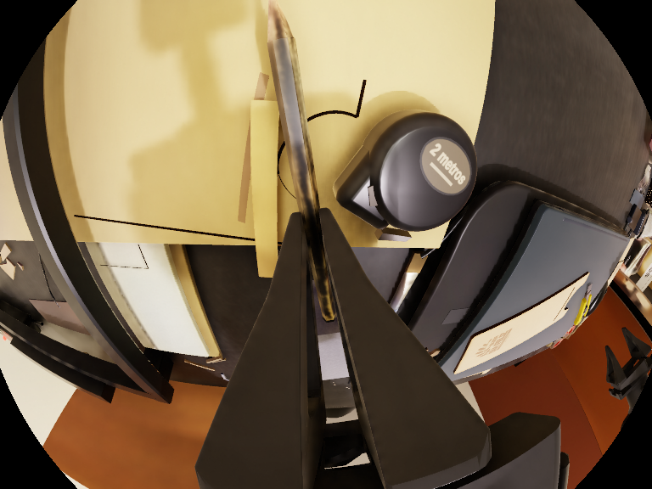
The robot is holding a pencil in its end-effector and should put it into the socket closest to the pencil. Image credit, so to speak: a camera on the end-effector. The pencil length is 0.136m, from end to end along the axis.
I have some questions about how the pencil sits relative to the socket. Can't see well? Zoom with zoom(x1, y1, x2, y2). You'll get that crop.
zoom(270, 270, 370, 370)
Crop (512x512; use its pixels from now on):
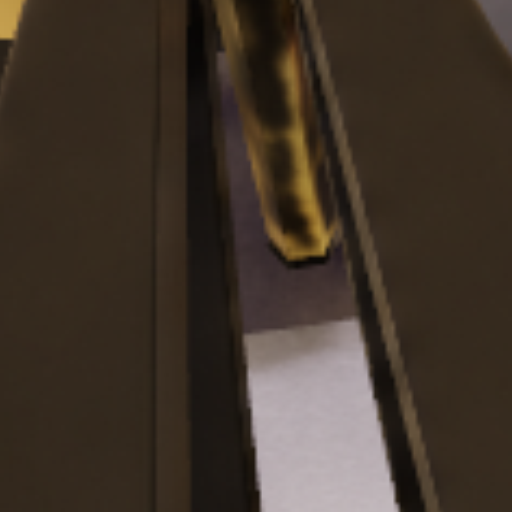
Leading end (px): (302, 231)
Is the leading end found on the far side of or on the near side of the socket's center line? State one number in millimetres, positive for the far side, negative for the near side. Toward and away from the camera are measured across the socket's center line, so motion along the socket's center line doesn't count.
-1.6
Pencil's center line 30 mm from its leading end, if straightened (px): (263, 23)
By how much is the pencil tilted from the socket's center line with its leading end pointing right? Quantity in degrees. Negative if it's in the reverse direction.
0
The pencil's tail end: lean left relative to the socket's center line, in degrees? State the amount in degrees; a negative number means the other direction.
0
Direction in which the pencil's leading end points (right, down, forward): [0.11, 0.74, 0.67]
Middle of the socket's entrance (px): (304, 240)
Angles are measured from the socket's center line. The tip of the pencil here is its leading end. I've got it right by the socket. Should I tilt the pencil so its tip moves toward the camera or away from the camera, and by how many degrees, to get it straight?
Tip toward the camera, 7°
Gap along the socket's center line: 3.6 mm
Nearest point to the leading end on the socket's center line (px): (300, 220)
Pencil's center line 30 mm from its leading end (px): (268, 53)
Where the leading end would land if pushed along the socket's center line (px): (306, 251)
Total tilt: 7°
